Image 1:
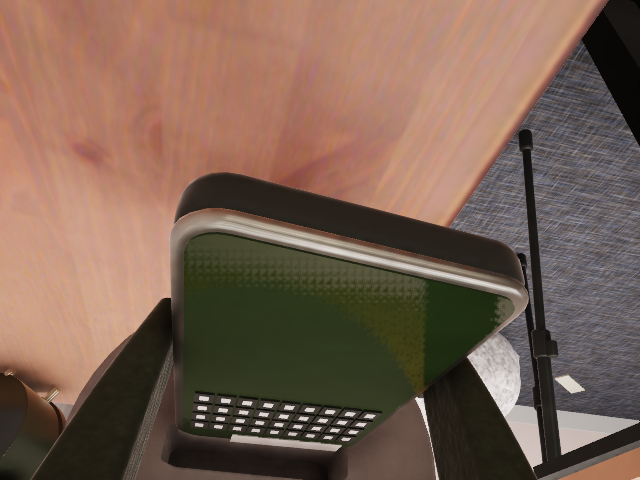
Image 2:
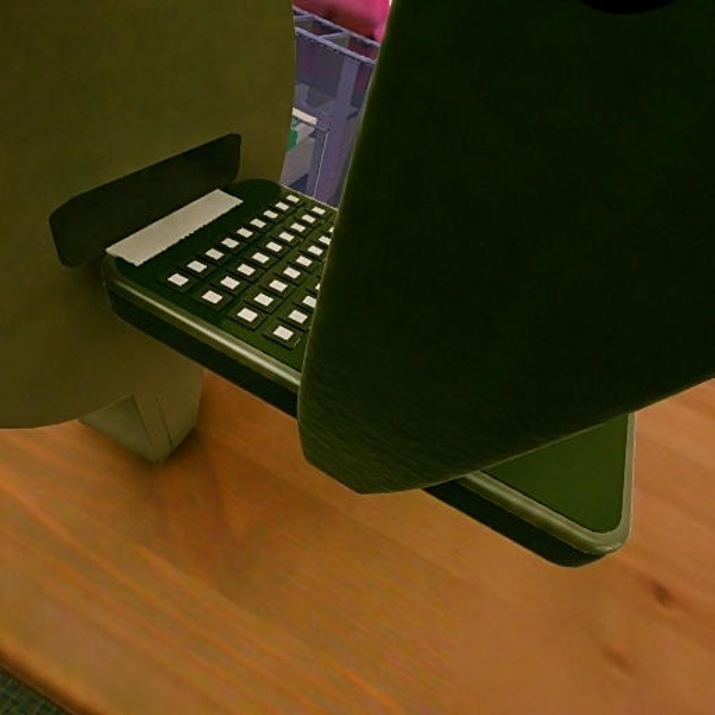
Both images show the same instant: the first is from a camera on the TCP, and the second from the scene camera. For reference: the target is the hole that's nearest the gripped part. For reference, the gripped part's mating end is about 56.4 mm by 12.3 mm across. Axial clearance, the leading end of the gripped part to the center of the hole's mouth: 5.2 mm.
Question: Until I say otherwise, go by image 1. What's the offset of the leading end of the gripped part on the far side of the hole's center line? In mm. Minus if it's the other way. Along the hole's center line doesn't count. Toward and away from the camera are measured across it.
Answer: 6.5
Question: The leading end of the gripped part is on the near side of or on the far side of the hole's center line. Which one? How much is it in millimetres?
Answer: Far side, 6.5 mm
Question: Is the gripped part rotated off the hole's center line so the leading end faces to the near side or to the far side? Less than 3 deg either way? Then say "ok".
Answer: ok
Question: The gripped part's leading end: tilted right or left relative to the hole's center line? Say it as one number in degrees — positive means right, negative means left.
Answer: -1
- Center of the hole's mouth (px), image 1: (258, 451)
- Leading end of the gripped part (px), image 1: (269, 427)
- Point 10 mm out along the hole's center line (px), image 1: (262, 442)
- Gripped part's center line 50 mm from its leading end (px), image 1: (298, 363)
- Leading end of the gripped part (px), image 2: (182, 227)
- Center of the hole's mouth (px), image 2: (167, 189)
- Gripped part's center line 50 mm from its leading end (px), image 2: (380, 322)
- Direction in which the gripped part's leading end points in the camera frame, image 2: [-0.89, -0.44, 0.09]
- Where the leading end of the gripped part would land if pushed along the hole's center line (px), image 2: (162, 218)
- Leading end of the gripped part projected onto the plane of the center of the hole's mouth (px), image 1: (267, 432)
